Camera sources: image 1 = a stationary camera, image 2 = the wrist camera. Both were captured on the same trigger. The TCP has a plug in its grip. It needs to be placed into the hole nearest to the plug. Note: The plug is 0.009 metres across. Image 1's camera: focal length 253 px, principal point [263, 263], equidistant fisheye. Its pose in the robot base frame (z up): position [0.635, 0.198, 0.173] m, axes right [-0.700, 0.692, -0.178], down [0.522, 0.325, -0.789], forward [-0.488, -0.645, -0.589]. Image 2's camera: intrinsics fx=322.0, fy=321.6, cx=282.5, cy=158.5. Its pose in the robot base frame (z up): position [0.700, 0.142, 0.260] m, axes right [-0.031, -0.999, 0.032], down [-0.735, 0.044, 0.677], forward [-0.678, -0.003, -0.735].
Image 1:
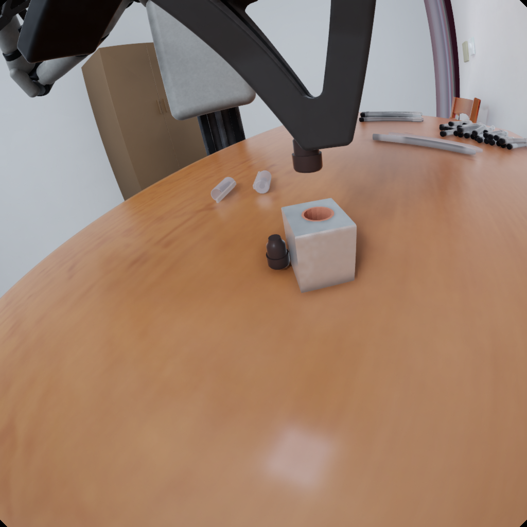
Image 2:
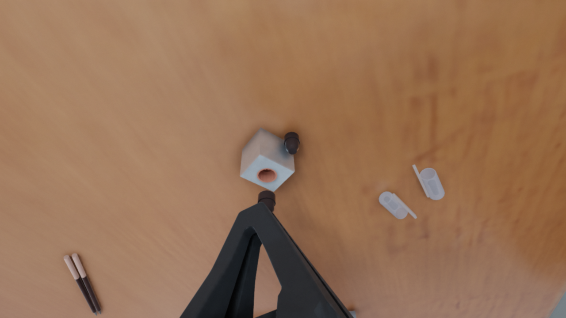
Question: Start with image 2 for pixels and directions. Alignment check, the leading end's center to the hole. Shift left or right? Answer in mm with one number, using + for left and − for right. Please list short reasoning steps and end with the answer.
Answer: Leading end at [266, 194], hole at [267, 175]
Gap along the axis ≈ 16.5 mm
Pushed straight in, it lands at [266, 172]
Its miss has a component of 0.1 px left
Scale that way ≈ 1.8 px/mm
Offset = 0.1 / 1.8 = 0.1 mm
So: -0.1

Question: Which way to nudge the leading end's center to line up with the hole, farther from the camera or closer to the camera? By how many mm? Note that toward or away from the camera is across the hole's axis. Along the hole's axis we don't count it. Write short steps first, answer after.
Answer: Image 2: leading end at [266, 194], hole at [267, 175]
Image 1: leading end at [308, 170], hole at [317, 213]
Let g be the gap along the axis, d the offset away from image 2's camera, and s the offset to the right in image 2
s ≈ -0.1 mm
In image 2 it looks 10.0 mm out along the axis: 0.71 g + 0.7 d = 10.0
In image 1 it looks -1.6 mm across the axis (right is positive): 0.65 d - 0.76 s = -1.6
Solving: g = 16.6 mm, d = -2.6 mm
So: farther, 2.6 mm

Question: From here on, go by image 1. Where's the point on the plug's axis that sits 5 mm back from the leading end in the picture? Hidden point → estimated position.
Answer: [306, 154]

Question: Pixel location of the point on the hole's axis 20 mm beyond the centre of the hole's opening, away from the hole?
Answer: [312, 157]

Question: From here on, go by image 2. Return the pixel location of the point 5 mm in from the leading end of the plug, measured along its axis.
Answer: [266, 202]

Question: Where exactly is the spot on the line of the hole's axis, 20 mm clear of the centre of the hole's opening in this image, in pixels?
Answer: [266, 203]

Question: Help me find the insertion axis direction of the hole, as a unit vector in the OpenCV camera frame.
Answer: [-0.03, -0.68, 0.74]

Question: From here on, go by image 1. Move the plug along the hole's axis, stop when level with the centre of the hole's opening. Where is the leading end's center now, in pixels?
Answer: [313, 216]

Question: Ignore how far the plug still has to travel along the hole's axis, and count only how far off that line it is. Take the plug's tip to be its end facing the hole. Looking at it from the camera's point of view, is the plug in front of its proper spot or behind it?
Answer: front

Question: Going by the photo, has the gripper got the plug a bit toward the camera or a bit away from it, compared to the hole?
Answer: A bit toward the camera, 2.0 mm.

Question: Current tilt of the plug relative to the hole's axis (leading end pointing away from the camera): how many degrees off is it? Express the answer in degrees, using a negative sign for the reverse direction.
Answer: 0
